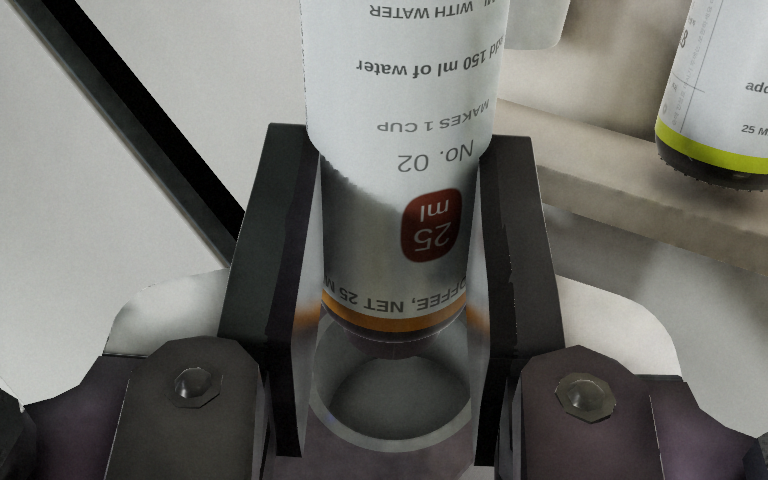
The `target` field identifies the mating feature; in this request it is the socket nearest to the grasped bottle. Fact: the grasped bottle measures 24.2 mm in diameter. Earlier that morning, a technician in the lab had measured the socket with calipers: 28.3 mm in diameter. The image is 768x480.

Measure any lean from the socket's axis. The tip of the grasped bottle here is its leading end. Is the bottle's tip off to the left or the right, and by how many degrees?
The left, 4.6°

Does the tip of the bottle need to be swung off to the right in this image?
Yes.

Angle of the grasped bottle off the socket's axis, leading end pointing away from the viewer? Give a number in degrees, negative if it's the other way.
-9.1

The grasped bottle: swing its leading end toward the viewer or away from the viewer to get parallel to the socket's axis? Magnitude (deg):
9.1° away

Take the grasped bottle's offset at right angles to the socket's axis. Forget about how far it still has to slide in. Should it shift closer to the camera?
Yes

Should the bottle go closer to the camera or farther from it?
Closer
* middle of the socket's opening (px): (395, 362)
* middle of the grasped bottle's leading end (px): (391, 321)
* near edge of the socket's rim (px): (401, 439)
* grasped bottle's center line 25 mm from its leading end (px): (396, 201)
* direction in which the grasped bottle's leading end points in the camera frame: [-0.02, 0.75, 0.66]
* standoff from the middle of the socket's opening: 10.4 mm
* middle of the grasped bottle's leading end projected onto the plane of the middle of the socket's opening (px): (394, 354)
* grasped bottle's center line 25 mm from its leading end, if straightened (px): (383, 222)
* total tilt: 10.2°
